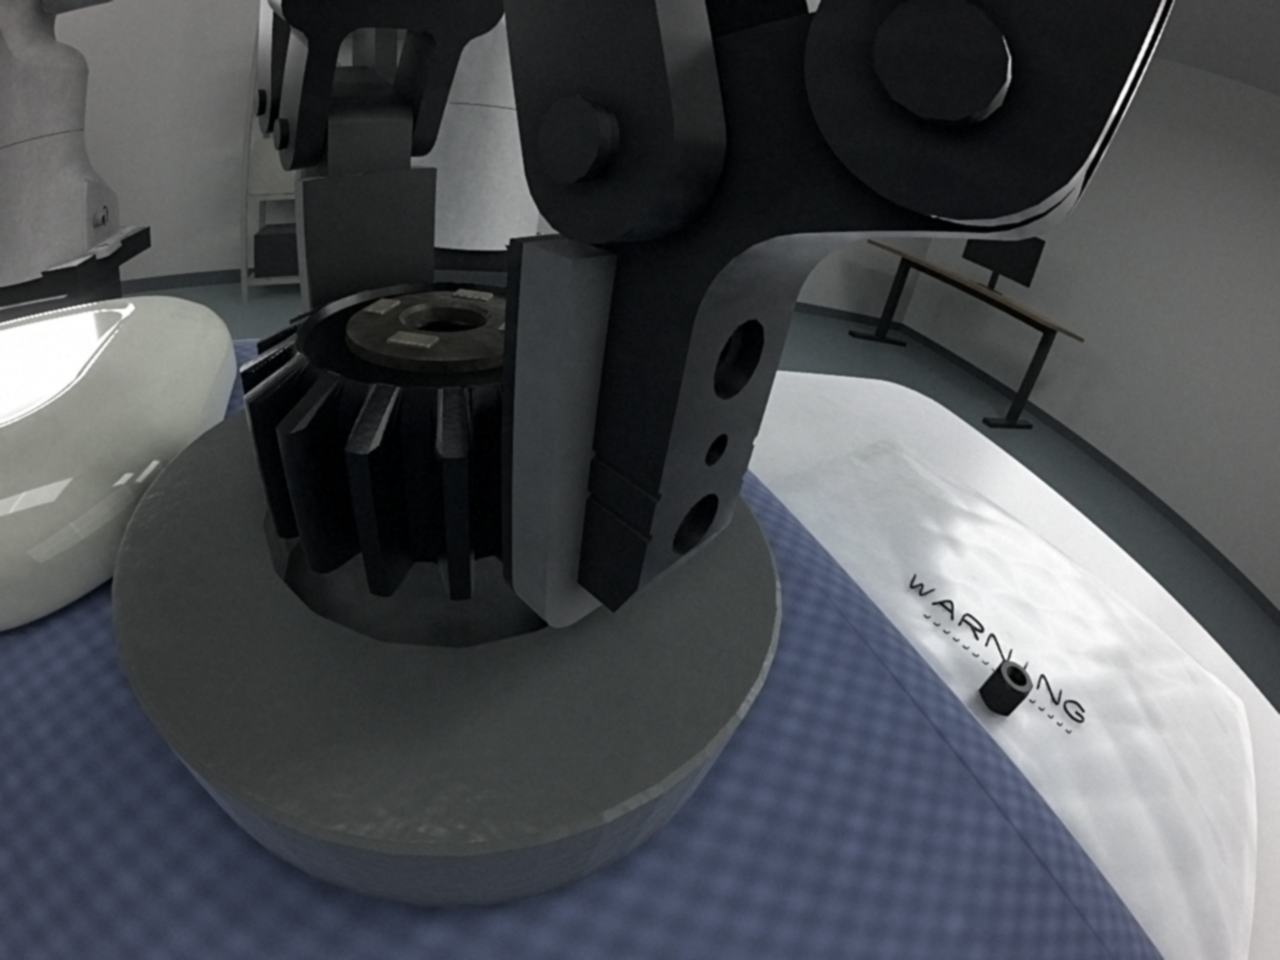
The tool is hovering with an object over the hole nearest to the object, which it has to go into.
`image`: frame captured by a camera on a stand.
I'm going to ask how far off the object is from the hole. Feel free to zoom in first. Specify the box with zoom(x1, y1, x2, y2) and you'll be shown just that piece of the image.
zoom(20, 80, 750, 810)
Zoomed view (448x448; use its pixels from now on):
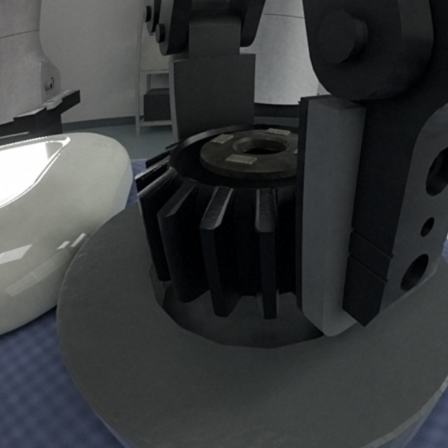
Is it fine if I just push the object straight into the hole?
No. Swing the object's upper end 2° right, pivoting on its bottom. Then guide it straight in.
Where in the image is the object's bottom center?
(261, 238)
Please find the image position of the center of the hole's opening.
(260, 258)
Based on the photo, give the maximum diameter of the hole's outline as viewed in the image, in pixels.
221
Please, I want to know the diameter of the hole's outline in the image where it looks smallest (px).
143
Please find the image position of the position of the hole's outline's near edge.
(263, 348)
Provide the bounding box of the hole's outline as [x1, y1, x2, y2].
[149, 204, 371, 348]
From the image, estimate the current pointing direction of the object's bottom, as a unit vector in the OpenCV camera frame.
[-0.17, 0.81, 0.55]
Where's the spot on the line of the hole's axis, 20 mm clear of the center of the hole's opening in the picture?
(262, 181)
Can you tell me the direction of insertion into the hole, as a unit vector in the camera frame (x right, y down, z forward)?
[-0.21, 0.82, 0.53]
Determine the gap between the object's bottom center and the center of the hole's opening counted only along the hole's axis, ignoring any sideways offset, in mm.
5
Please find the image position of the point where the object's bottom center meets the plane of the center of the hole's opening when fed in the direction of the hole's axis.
(260, 256)
